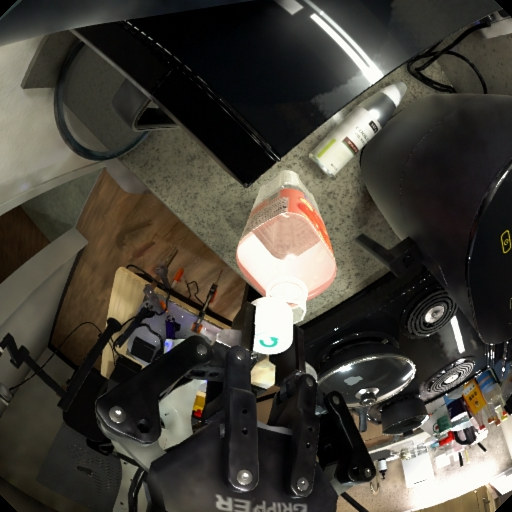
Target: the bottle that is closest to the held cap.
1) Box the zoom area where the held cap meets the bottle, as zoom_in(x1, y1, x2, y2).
zoom_in(200, 240, 330, 370)
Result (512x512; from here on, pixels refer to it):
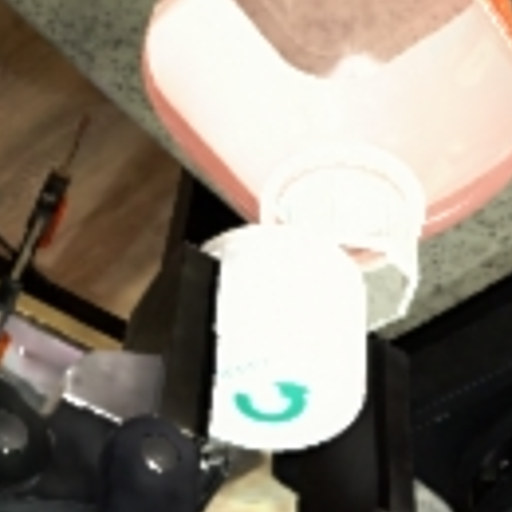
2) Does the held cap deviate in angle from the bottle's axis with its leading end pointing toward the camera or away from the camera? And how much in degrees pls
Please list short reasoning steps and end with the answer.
Leading end at [274, 293]
20 mm back along its center line: [266, 380]
If it were straight, that would be at [266, 381]
The difference has a component of 1.1 px toward the camera
At about 4.18 px/mm, that's 1.1 / 4.18 = 0.3 mm
Its tail end leans asin(0.3 / 20) = 1° that way, so its leading end points away from the camera
Final answer: 1° away
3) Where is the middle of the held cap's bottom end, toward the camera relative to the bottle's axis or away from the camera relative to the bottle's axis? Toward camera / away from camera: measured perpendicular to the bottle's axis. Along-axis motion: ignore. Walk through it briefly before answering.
Leading end at [274, 293], bottle at [348, 288]
Gap along the axis ≈ 5.7 mm
Pushed straight on, it lands at [276, 270]
Its miss has a component of 14.9 px toward the camera
Scale that way ≈ 4.15 px/mm
Offset = 14.9 / 4.15 = 3.6 mm
Final answer: Toward
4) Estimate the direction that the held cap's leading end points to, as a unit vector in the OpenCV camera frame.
[0.10, -0.49, 0.87]
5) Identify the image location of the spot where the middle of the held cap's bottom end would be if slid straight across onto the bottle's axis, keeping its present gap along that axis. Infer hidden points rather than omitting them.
[348, 310]
